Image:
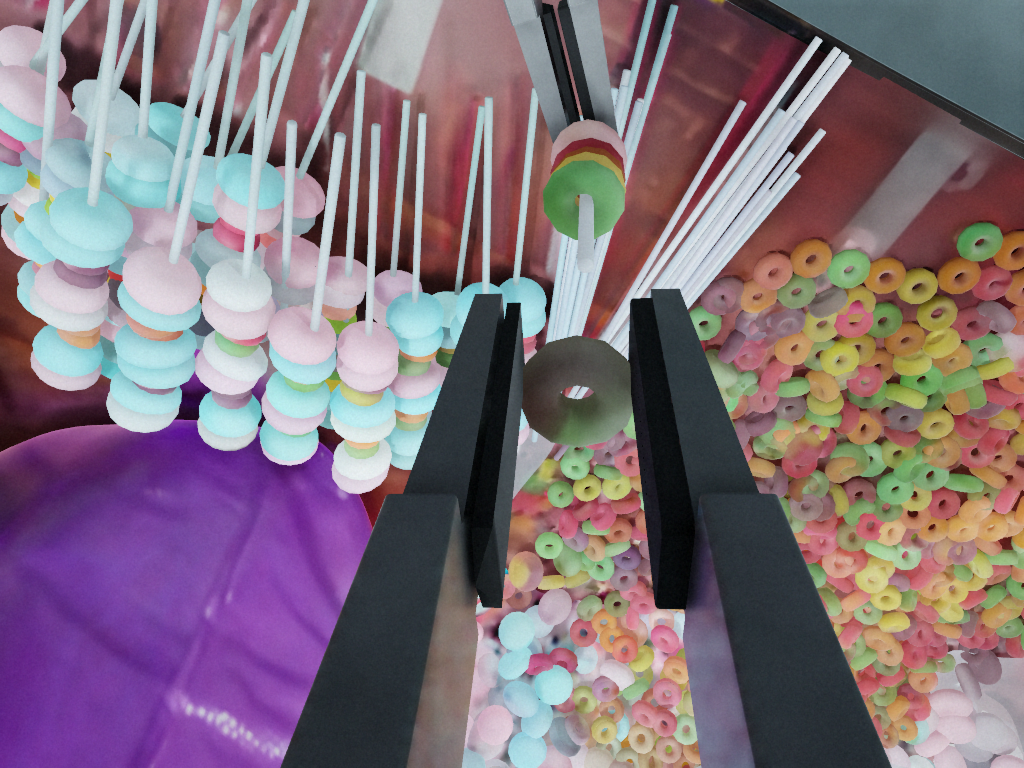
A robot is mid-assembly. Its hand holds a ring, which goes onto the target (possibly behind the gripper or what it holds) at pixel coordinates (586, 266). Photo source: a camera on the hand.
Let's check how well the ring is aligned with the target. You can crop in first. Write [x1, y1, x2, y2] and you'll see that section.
[470, 210, 720, 460]
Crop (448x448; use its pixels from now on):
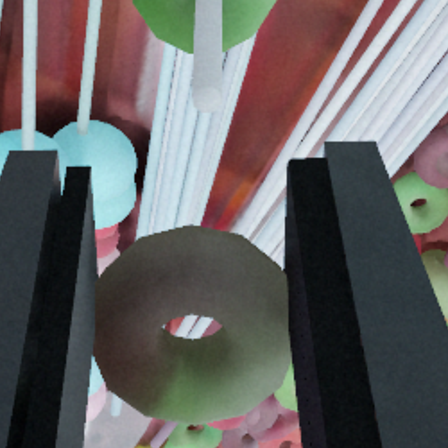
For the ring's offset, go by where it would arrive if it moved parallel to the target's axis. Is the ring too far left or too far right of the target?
left
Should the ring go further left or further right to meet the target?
right
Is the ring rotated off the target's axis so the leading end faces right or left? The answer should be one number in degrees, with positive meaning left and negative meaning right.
+1
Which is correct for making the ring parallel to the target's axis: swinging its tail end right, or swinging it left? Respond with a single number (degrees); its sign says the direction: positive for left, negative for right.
+1
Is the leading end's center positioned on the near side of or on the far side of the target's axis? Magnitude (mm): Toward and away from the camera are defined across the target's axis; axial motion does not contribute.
Far side, 5.1 mm
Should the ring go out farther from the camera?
No
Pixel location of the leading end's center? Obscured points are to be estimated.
[192, 301]
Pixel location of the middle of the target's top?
[207, 100]
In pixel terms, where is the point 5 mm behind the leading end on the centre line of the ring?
[192, 335]
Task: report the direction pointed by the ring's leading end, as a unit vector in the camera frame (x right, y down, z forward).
[0.07, -0.58, 0.81]
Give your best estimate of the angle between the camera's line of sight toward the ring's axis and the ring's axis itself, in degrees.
35 degrees
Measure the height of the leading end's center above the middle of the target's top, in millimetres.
29.1 mm
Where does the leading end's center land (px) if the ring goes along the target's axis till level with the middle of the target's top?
[192, 144]
